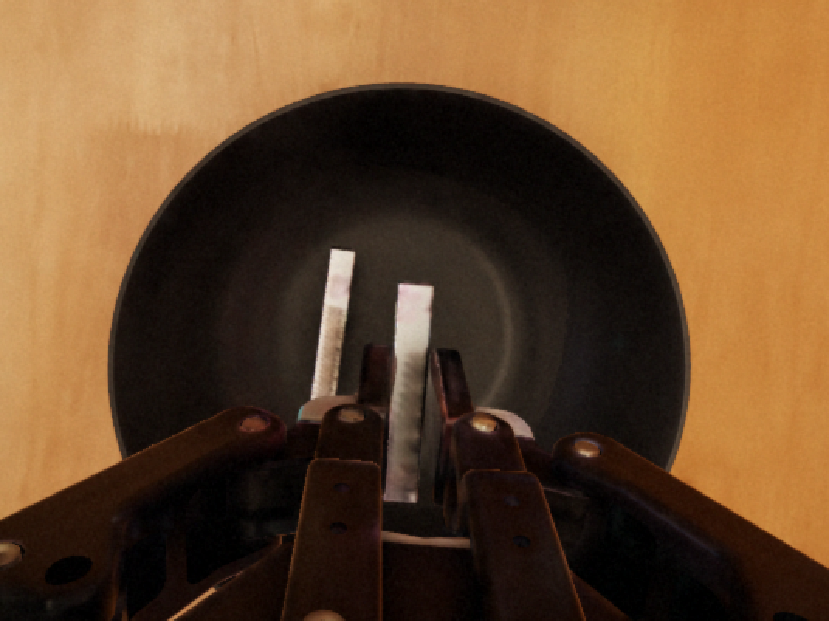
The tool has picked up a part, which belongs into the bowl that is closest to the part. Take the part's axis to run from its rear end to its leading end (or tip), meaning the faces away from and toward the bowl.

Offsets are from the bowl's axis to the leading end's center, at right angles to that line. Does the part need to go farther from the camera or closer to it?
Farther from the camera, by 1.2 mm.
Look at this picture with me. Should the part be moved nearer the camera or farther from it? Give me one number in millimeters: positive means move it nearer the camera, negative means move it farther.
-1.2 mm
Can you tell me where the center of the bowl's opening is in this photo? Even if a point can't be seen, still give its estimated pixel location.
(401, 378)
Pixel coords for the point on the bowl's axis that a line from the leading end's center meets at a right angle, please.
(404, 388)
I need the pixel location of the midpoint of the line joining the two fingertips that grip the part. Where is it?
(409, 381)
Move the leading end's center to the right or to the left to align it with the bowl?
Left
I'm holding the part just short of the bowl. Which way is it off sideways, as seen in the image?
Right.
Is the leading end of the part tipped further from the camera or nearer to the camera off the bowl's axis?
Further
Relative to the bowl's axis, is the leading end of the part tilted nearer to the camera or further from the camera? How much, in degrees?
4° further
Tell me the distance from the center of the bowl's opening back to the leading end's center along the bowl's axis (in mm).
10.5
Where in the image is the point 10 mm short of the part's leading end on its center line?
(408, 391)
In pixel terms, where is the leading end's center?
(406, 383)
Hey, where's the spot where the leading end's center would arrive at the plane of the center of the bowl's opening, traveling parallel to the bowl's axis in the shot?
(404, 373)
